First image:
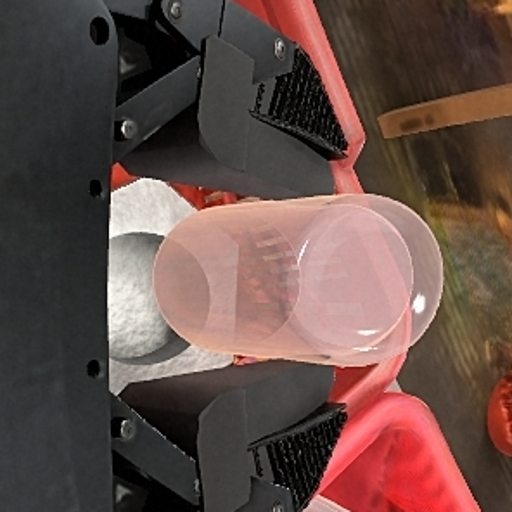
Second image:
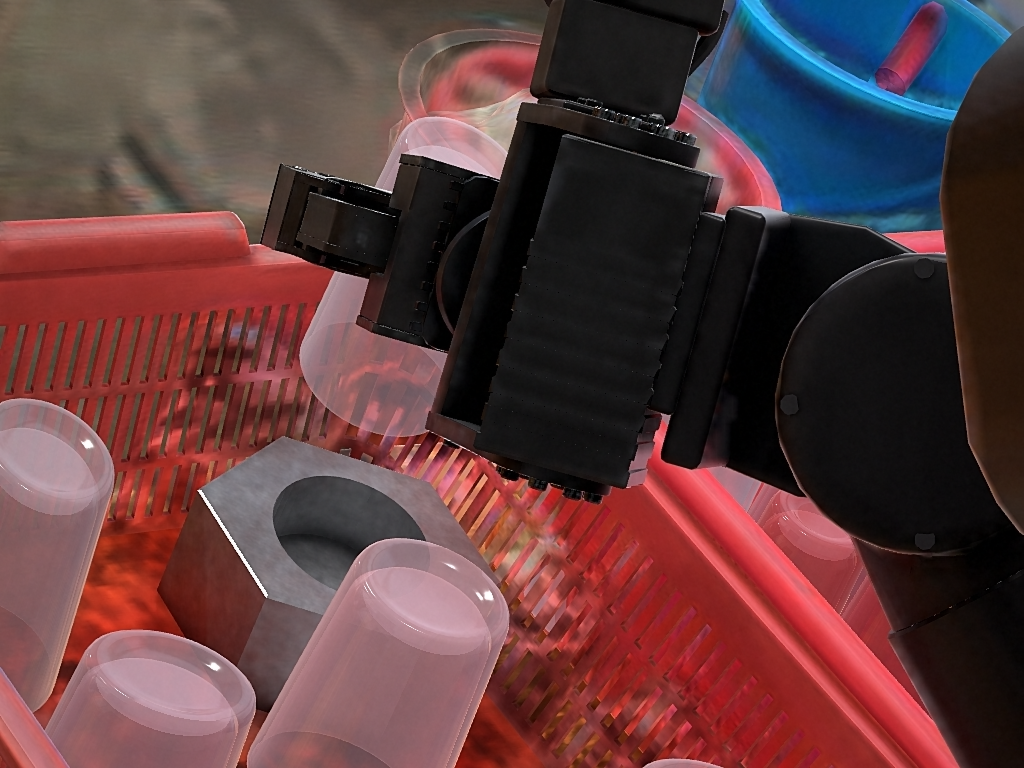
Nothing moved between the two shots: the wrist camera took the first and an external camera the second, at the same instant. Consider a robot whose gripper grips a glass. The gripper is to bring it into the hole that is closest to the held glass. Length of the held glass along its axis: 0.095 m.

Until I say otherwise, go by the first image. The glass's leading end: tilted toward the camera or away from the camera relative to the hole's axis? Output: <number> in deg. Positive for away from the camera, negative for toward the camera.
2
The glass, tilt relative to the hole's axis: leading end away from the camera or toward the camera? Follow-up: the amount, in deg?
Away, 2°
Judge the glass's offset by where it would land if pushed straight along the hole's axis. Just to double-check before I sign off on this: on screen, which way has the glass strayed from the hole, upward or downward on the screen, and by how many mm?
Upward, 11.9 mm
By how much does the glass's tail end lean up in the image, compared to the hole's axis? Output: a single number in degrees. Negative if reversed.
0
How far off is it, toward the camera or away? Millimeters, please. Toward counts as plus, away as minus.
-18.7 mm
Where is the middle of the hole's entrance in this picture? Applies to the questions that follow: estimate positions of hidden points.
x=142, y=299
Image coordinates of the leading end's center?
x=231, y=279
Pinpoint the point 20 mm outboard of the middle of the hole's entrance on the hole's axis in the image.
x=157, y=301
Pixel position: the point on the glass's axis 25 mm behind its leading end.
x=259, y=280
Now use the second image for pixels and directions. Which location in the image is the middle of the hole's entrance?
x=351, y=536
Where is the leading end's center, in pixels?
x=374, y=378
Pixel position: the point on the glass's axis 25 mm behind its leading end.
x=399, y=322
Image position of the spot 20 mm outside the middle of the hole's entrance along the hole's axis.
x=371, y=492
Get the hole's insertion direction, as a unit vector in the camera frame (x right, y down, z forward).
[-0.36, 0.78, 0.51]
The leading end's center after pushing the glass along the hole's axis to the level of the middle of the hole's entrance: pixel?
x=324, y=495
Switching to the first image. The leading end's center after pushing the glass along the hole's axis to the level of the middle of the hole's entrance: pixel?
x=182, y=276
